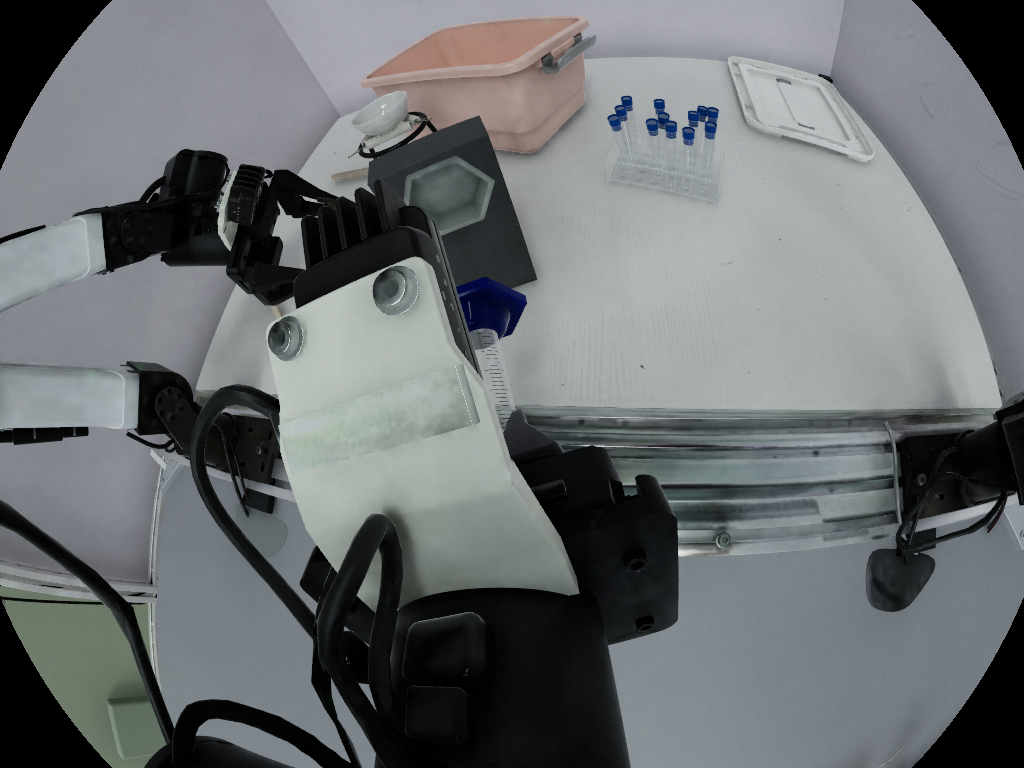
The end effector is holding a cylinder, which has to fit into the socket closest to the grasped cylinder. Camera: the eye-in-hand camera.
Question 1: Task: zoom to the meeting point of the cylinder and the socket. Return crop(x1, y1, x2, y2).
crop(320, 50, 670, 400)
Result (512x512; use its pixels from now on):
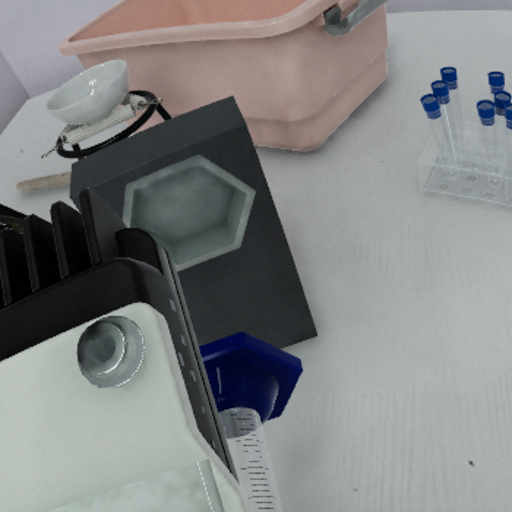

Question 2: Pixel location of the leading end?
(225, 384)

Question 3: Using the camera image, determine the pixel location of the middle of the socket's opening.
(186, 217)

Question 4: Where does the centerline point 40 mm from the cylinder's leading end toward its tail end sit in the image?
(245, 478)

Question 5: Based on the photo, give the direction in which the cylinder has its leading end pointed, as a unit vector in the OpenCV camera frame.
[-0.22, -0.89, 0.40]

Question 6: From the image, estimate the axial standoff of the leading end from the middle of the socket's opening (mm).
109.3 mm

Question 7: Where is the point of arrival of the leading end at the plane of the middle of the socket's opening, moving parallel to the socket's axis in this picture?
(187, 216)

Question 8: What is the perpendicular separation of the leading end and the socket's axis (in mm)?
0.5 mm
